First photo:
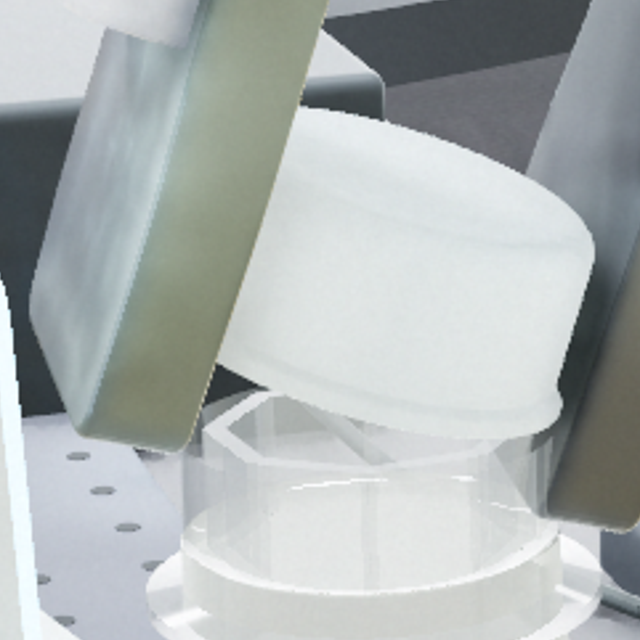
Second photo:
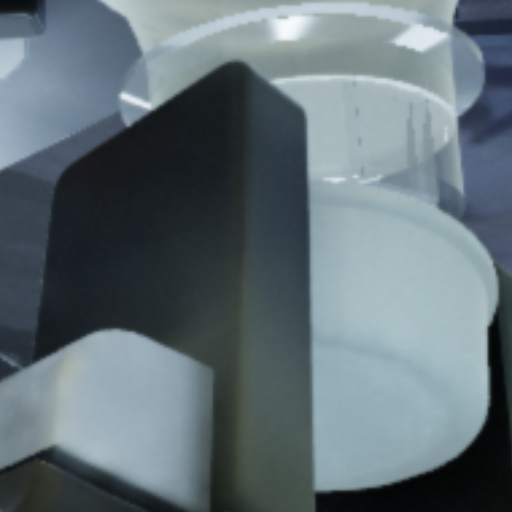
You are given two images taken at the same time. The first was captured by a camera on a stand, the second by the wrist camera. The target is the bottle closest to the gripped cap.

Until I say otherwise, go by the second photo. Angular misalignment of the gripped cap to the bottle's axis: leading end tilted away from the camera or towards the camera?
away
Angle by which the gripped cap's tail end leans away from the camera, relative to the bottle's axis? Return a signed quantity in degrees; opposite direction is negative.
-19
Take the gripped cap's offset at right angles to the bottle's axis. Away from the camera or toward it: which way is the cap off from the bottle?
away
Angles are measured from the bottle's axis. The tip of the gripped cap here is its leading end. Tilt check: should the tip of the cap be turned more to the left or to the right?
left
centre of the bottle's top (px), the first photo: [367, 423]
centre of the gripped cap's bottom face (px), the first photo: [353, 346]
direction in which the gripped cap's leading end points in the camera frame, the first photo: [-0.30, 0.92, 0.27]
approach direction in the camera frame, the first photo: [0.03, 0.97, 0.25]
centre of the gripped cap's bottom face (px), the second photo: [315, 289]
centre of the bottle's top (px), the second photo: [310, 224]
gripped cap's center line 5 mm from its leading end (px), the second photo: [314, 341]
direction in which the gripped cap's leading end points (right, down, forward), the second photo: [0.08, -0.82, 0.56]
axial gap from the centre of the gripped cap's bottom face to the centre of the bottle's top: 5.3 mm
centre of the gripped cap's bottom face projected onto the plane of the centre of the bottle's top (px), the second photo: [310, 228]
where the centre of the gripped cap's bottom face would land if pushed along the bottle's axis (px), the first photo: [356, 422]
